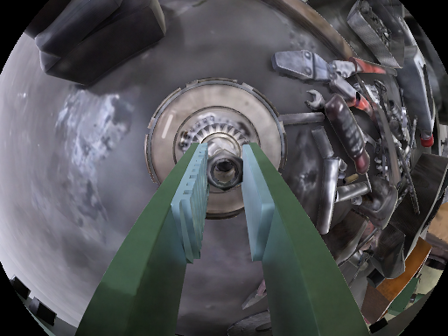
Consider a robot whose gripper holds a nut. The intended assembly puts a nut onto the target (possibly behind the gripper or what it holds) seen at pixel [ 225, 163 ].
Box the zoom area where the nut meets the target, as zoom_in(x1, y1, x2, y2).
zoom_in(190, 130, 290, 230)
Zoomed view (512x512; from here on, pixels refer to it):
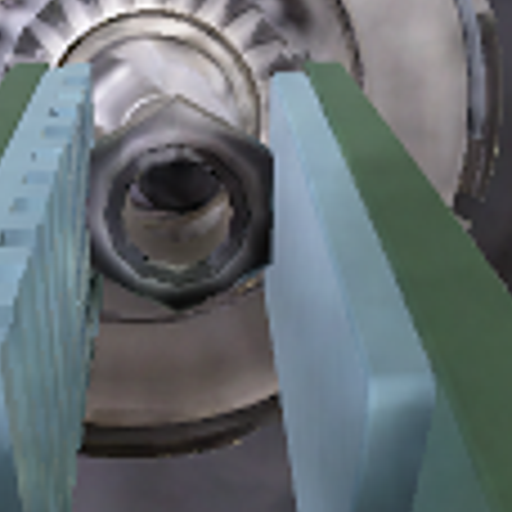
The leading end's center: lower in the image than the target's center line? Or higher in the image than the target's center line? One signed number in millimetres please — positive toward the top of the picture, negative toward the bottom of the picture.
-2
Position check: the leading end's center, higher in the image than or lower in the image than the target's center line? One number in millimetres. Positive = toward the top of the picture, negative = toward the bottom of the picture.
-2
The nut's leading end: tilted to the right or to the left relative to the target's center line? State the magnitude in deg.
Right, 7°
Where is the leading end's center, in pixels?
[178, 194]
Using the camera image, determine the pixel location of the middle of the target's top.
[182, 171]
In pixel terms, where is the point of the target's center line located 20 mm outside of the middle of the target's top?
[212, 220]
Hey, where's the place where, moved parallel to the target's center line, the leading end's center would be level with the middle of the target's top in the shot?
[176, 191]
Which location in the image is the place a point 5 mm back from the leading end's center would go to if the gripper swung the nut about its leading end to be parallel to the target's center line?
[184, 206]
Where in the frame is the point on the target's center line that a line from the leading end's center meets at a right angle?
[183, 174]
